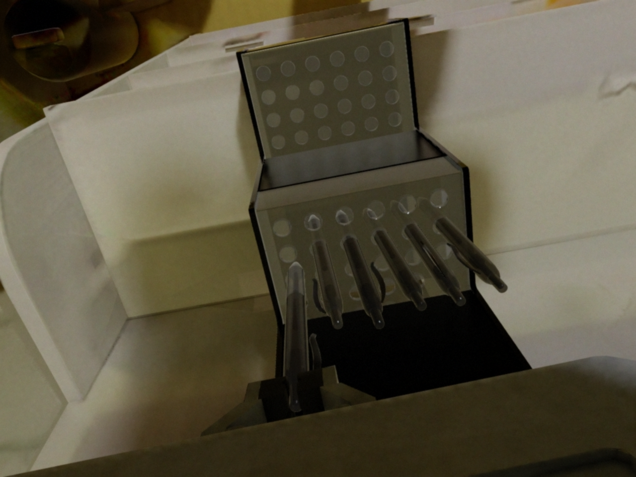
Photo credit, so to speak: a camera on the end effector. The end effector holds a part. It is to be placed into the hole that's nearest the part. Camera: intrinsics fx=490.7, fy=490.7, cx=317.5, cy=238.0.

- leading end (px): (295, 264)
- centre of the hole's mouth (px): (288, 254)
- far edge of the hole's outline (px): (288, 262)
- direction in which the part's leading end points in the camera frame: [-0.04, -0.31, 0.95]
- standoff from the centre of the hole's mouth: 13.5 mm
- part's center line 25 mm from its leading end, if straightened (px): (296, 283)
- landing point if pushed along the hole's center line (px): (295, 254)
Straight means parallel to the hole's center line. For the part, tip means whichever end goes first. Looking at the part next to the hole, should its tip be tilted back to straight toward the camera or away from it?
Its tip should be tilted back toward the camera.
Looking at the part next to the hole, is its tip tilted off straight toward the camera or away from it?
Its tip is tilted off away from the camera.
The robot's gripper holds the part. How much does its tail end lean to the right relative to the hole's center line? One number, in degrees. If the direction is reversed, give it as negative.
0
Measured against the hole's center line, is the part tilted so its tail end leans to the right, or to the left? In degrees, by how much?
0°
